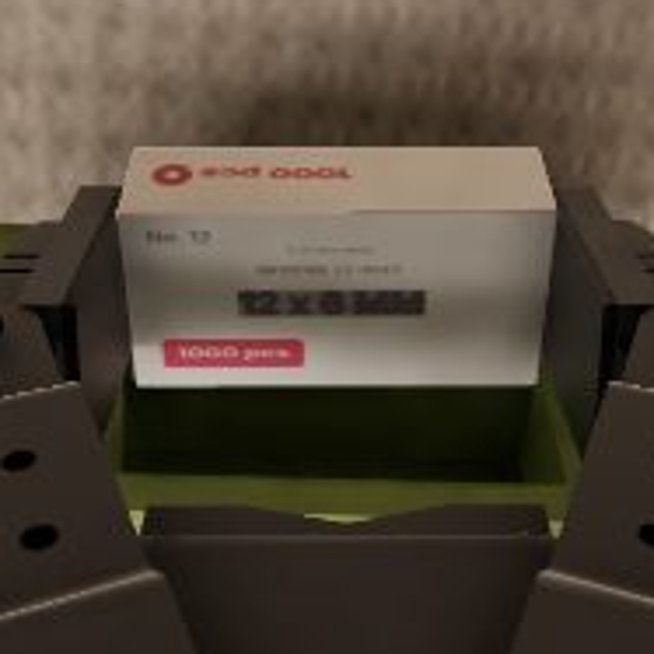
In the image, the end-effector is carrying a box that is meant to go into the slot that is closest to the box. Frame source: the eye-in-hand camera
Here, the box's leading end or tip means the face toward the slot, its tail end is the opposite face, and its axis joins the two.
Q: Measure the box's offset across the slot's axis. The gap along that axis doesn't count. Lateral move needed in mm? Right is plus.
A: 0.8 mm
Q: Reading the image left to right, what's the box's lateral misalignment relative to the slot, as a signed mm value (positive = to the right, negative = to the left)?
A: -0.8 mm
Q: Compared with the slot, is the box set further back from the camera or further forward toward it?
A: Further back
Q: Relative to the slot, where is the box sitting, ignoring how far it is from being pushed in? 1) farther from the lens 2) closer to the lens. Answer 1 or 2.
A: 1
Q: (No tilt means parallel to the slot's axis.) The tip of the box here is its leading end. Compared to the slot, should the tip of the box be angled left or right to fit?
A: Left.
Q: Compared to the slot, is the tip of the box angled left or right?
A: Right.
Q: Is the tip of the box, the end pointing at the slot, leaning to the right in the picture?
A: Yes
